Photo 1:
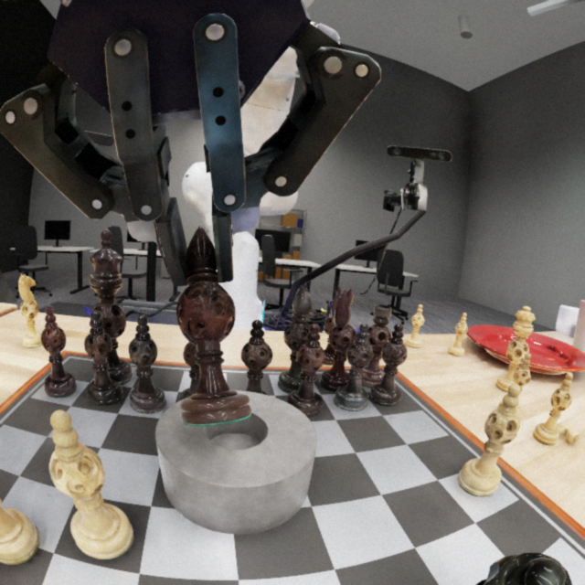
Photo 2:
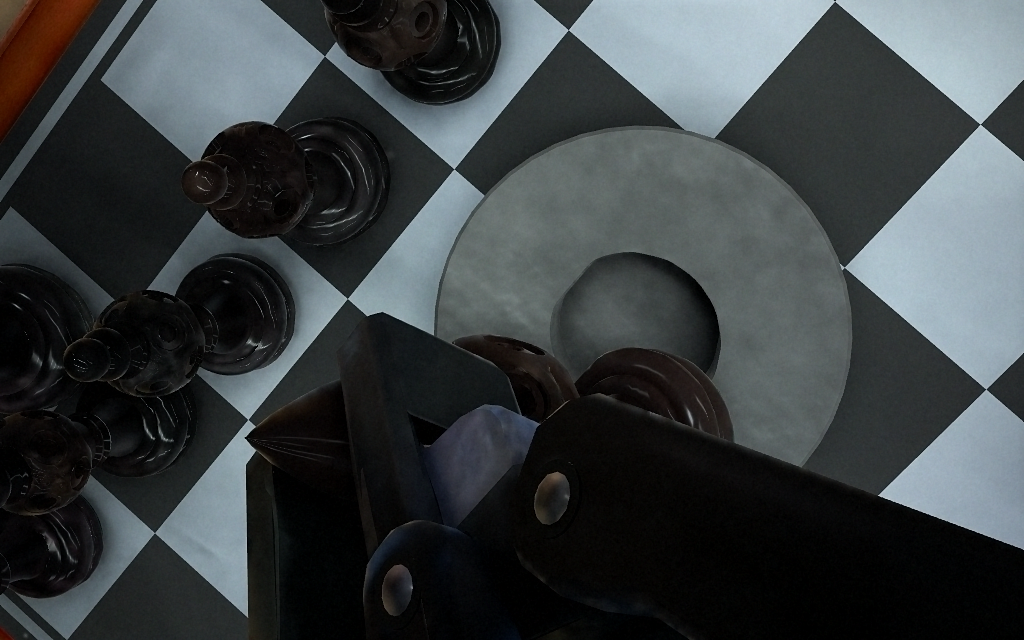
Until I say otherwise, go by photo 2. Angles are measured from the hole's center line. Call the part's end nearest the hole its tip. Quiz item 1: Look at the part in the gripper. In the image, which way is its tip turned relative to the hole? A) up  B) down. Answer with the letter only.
B

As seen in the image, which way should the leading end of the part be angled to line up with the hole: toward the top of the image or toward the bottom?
top

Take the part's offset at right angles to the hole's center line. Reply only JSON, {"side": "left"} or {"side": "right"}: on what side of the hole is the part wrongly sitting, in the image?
{"side": "right"}

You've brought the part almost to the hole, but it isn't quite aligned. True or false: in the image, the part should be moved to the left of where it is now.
True

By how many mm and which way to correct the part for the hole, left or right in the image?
5 mm left

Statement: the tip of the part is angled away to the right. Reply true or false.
true

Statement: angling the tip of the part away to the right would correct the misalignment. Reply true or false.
false

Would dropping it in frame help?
No

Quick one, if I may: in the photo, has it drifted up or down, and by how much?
Down, 16 mm

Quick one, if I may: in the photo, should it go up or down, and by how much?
Up, 16 mm
